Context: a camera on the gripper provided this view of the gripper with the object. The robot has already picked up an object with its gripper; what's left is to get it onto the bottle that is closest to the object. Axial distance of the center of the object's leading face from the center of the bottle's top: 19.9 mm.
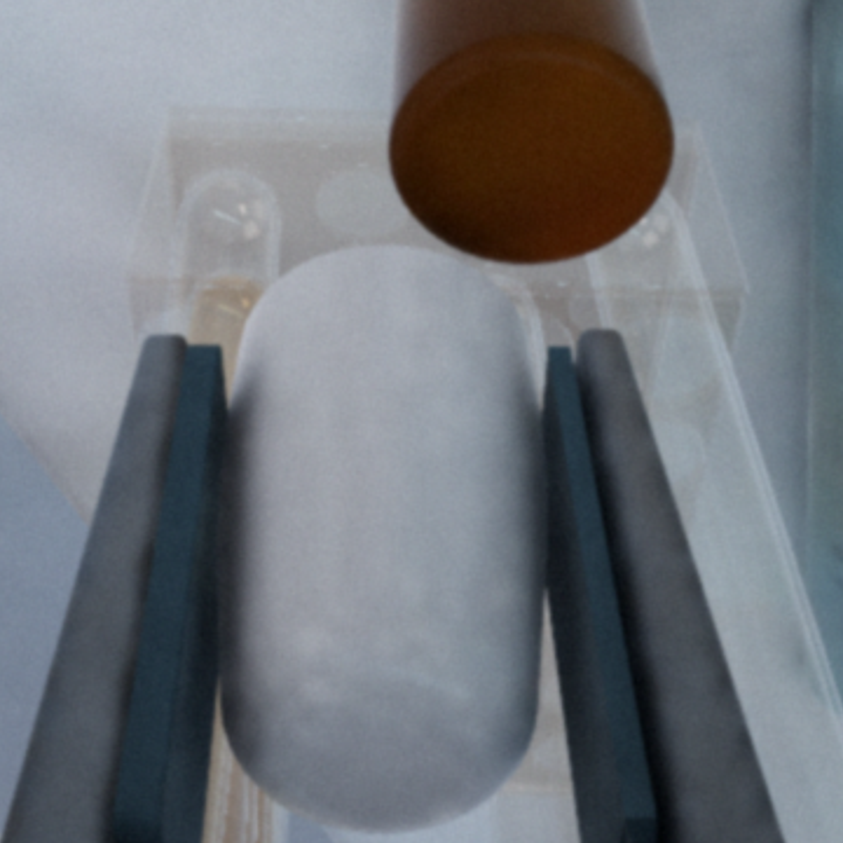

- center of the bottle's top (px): [534, 169]
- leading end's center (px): [385, 358]
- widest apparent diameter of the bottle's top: 274 px
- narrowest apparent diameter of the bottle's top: 214 px
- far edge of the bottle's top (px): [535, 271]
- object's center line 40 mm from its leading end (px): [378, 718]
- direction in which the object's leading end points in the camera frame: [0.02, -0.53, 0.85]
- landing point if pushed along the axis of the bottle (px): [388, 230]
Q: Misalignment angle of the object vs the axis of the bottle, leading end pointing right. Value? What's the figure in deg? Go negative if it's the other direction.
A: 0
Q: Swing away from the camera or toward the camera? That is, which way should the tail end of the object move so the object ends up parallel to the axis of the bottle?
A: away
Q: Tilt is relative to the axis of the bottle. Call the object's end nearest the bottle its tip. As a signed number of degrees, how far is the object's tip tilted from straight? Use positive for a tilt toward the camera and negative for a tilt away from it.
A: -4°
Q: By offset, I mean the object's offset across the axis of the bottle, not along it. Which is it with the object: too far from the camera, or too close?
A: Too far from the camera, 7.9 mm.
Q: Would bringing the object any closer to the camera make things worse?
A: No
